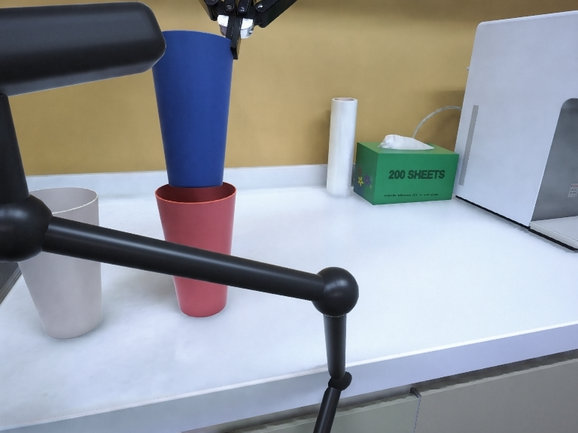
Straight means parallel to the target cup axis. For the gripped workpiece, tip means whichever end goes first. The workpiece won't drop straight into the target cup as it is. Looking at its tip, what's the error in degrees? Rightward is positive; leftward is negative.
-2°
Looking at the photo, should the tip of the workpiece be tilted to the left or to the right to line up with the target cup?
To the right.
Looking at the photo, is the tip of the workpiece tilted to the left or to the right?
To the left.
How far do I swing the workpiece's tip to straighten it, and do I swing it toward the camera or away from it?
11°, away from the camera
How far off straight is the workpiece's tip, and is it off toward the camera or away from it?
11°, toward the camera
